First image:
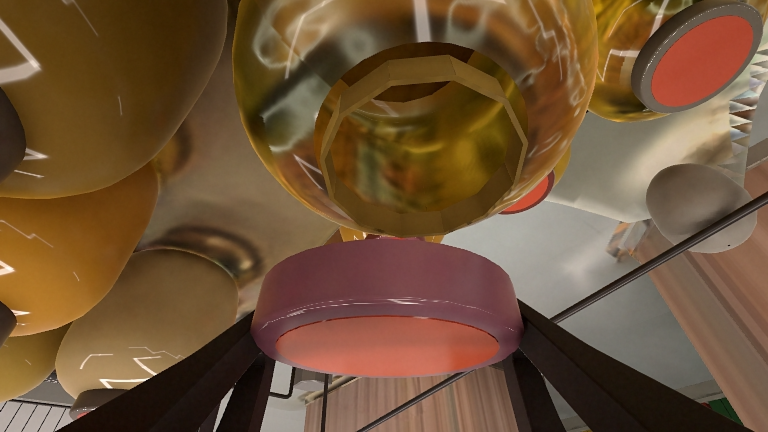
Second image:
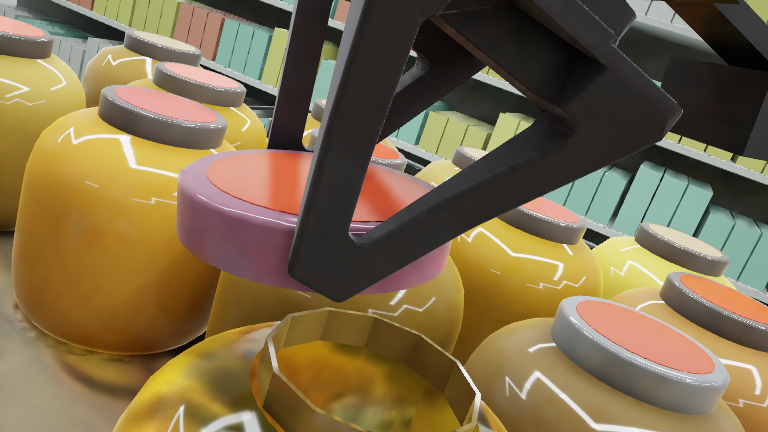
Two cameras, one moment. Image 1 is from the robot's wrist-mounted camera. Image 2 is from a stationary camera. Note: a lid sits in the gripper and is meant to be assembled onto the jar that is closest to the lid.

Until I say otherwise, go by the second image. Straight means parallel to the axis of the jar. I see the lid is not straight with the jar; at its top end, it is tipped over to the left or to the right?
It is tipped to the left.
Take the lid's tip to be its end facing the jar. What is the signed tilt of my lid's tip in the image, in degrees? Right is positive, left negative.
9°
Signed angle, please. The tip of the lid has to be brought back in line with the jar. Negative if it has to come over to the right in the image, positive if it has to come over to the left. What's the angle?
9°
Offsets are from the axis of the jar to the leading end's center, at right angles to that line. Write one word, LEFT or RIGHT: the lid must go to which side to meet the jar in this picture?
RIGHT
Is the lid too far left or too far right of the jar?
left
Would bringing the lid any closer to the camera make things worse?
No
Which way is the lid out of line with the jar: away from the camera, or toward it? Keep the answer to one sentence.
It is out of line away from the camera.
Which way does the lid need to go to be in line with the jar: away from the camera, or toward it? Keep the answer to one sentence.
It needs to go toward the camera.
